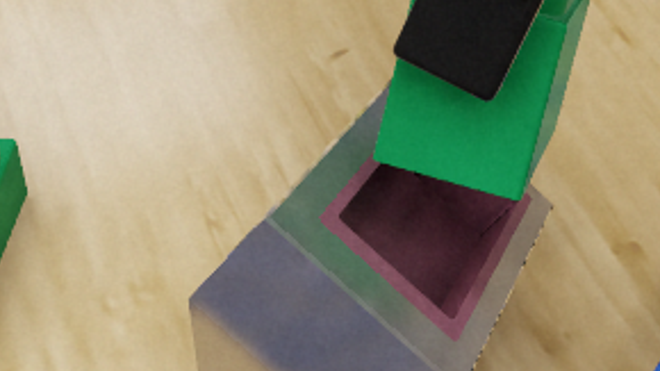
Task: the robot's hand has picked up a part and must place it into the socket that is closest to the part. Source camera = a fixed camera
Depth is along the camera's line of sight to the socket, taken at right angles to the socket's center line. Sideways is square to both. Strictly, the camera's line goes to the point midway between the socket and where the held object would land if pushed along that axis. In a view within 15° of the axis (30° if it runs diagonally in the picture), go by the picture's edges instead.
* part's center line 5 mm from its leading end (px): (477, 122)
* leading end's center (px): (471, 143)
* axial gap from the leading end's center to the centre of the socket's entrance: 16.2 mm
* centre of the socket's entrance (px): (436, 207)
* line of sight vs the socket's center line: 62.0 degrees

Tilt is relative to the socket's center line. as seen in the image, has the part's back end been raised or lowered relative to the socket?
it's been raised.
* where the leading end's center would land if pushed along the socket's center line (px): (425, 189)
